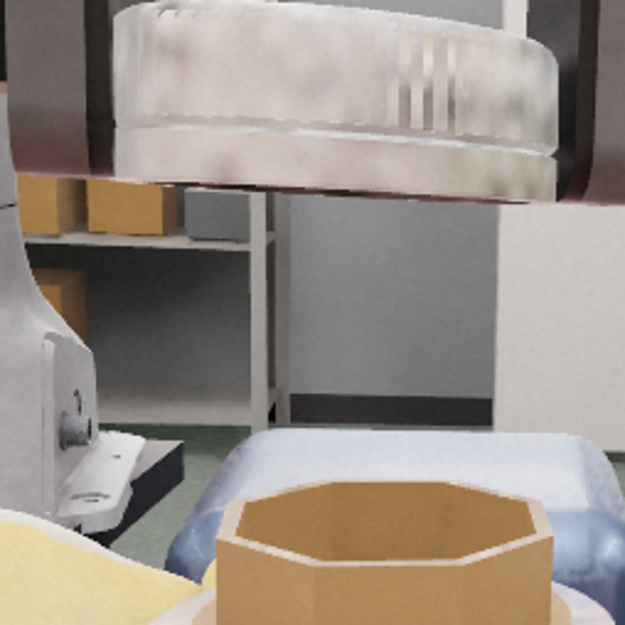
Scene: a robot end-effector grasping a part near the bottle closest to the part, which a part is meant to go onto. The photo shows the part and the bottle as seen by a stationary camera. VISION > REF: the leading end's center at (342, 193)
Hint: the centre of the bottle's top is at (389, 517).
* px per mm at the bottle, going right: 11.5
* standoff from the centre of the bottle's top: 29.3 mm
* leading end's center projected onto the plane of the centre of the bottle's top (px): (340, 524)
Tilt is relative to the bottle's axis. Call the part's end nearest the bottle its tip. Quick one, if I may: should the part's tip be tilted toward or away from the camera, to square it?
Away
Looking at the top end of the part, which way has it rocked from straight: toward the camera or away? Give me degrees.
Away from the camera, 6°
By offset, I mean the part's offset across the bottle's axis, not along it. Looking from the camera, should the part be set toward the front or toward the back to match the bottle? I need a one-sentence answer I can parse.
It should be set toward the back.
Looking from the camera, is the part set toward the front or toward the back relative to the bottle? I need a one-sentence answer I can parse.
It is set toward the front.
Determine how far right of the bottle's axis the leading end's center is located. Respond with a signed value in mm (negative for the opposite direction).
-4.1
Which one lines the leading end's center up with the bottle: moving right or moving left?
right
